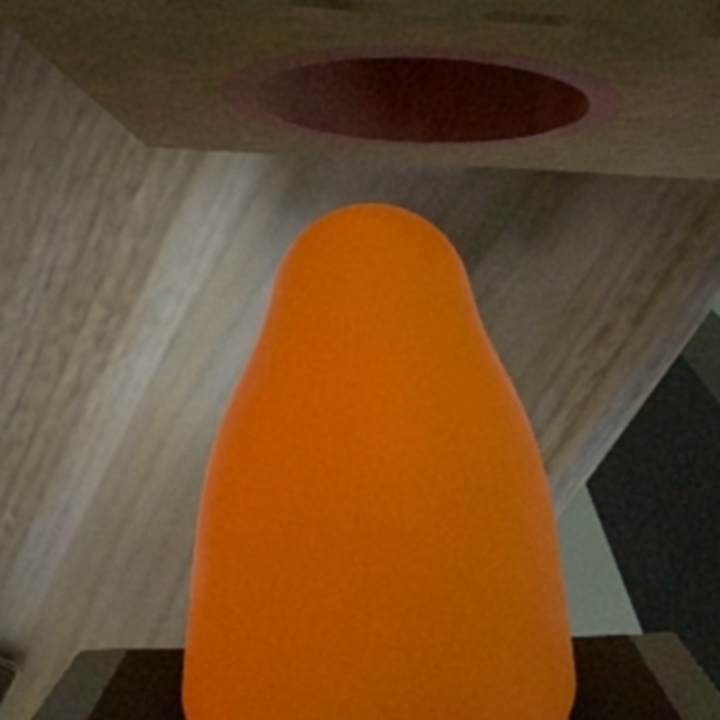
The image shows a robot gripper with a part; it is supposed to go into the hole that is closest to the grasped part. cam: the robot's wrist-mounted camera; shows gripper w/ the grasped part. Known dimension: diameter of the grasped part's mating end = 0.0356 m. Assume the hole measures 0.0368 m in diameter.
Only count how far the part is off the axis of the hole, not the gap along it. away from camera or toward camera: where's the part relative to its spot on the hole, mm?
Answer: toward camera, 1.7 mm

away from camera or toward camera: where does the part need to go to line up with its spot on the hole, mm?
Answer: away from camera, 1.7 mm

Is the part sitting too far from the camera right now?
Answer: No

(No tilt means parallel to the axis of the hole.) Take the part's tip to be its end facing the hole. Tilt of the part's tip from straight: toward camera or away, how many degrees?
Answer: Away, 4°

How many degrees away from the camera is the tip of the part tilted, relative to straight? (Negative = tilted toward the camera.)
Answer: 4°

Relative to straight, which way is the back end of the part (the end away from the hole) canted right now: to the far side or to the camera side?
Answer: Camera side

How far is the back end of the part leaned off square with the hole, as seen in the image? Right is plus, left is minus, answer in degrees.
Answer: 4°

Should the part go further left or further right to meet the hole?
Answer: right

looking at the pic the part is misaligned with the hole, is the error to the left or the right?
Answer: to the left
